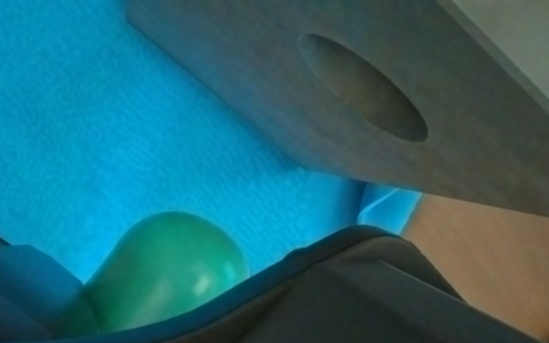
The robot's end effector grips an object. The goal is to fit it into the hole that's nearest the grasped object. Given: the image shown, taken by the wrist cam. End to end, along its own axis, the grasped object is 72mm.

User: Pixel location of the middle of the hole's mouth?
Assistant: (361,90)

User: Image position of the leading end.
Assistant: (229,235)

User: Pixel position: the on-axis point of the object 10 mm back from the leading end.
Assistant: (182,281)

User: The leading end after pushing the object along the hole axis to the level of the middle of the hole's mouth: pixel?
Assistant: (348,80)

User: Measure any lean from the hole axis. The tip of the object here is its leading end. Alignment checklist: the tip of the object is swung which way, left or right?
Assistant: right

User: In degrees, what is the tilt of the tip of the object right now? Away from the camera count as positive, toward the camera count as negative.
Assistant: +4°

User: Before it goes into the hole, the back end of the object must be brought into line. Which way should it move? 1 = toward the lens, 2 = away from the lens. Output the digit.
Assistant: 2
